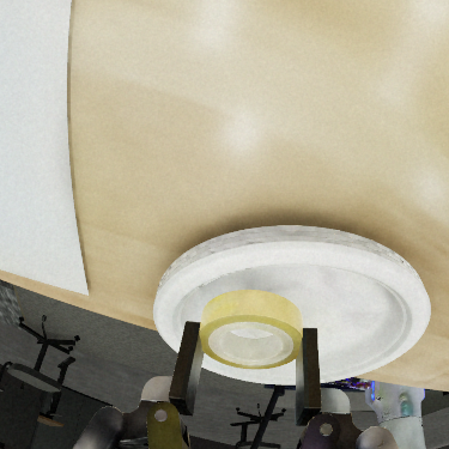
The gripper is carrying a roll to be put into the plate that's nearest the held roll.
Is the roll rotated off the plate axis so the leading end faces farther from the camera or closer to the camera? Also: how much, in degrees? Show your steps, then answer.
If it were straight, the roll would be seen about 60° from end-on
It's seen about 55° from end-on
Its tail end leans 60 - 55 = 5° closer to the camera, so its leading end points farther from the camera
Final answer: Farther, 5°
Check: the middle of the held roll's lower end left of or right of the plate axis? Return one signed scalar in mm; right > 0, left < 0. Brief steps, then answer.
Leading end at [252, 322], plate at [293, 341]
Gap along the axis ≈ 8.1 mm
Pushed straight in, it lands at [253, 306]
Its miss has a component of 41.1 px left
Scale that way ≈ 1.97 px/mm
Offset = 41.1 / 1.97 = 20.9 mm
Final answer: -20.9
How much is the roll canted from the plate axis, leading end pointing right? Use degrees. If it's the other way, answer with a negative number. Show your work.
Leading end at [252, 322]
10 mm back along its center line: [250, 340]
If it were straight, that would be at [250, 341]
The difference has a component of 0.4 px right
At about 2.3 px/mm, that's 0.4 / 2.3 = 0.2 mm
Its tail end leans asin(0.2 / 10) = 1° that way, so its leading end points left
Final answer: -1
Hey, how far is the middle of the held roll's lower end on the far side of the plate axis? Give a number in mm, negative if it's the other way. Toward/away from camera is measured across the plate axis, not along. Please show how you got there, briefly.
Leading end at [252, 322], plate at [293, 341]
Gap along the axis ≈ 8.1 mm
Pushed straight in, it lands at [253, 306]
Its miss has a component of 32.5 px closer to the camera
Scale that way ≈ 0.96 px/mm
Offset = 32.5 / 0.96 = 33.9 mm
Final answer: -33.9
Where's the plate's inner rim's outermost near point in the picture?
[304, 263]
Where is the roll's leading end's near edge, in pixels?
[249, 288]
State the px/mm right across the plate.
1.8
